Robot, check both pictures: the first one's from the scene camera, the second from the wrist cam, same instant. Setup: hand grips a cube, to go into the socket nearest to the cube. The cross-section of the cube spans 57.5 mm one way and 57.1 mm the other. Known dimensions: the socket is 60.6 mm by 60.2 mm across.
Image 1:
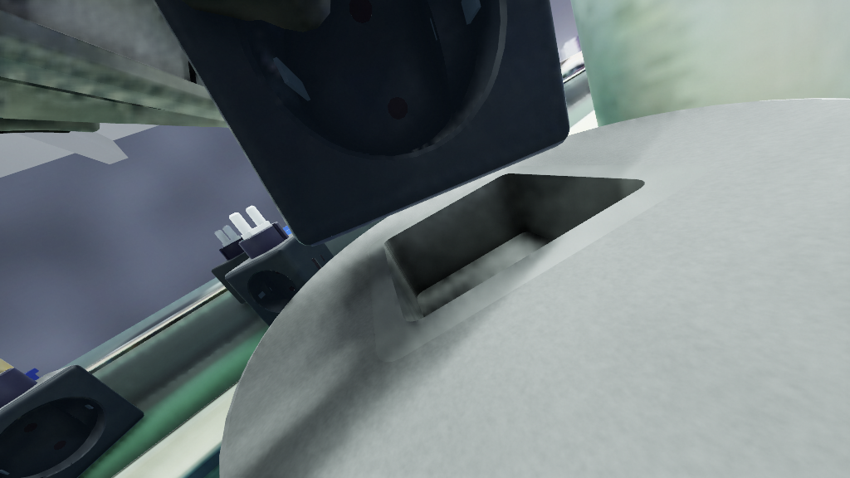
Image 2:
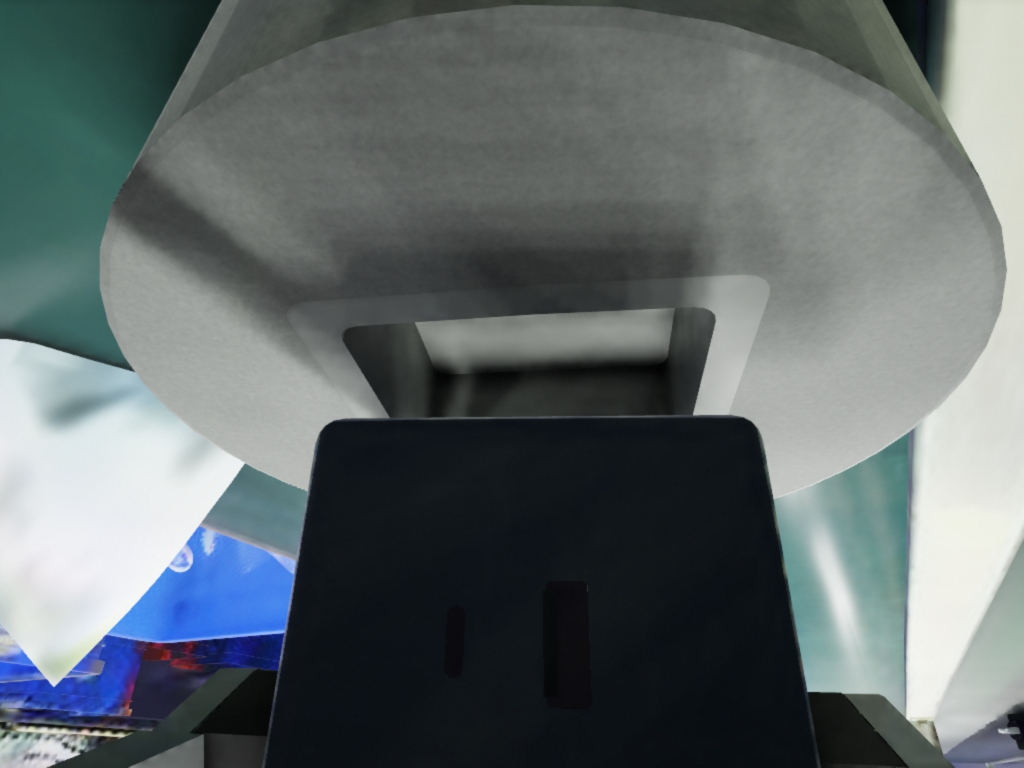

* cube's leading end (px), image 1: [421, 185]
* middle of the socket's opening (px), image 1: [474, 221]
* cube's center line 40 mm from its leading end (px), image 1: [361, 28]
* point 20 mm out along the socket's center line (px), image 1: [447, 162]
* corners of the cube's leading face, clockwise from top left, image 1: [346, 205], [475, 153], [571, 146], [308, 255]
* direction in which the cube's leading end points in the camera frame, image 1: [0.35, 0.87, 0.33]
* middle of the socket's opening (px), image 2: [537, 411]
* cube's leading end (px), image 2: [538, 473]
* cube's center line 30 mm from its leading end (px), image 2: [539, 670]
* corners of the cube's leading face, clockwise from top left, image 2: [325, 409], [751, 405], [673, 513], [410, 514]
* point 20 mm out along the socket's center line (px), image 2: [536, 508]
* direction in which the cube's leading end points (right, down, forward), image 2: [0.01, -0.90, 0.44]
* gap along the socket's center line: 17 mm
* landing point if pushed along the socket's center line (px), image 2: [539, 385]
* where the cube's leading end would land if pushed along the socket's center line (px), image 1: [446, 235]
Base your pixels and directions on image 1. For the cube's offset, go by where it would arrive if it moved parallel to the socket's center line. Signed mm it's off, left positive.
10 mm
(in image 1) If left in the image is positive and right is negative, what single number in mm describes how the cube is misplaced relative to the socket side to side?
+10 mm
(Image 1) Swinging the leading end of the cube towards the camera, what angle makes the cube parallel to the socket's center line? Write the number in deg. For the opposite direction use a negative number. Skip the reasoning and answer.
-1.5
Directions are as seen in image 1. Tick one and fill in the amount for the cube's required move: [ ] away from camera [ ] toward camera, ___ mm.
Away from camera, 1 mm
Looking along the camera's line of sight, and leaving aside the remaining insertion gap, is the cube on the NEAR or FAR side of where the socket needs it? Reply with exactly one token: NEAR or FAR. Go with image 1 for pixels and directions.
NEAR
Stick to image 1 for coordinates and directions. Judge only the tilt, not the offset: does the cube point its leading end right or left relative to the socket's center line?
left
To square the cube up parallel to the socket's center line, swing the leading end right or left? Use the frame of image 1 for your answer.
right
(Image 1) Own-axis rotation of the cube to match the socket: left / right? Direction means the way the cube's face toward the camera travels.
right
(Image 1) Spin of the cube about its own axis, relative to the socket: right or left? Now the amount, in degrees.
left, 4.2°
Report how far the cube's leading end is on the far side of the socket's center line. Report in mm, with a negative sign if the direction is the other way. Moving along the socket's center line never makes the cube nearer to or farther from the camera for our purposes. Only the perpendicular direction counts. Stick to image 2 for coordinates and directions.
-10
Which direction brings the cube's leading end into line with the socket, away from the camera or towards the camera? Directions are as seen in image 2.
away
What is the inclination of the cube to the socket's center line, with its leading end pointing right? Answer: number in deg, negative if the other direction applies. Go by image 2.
-0.7
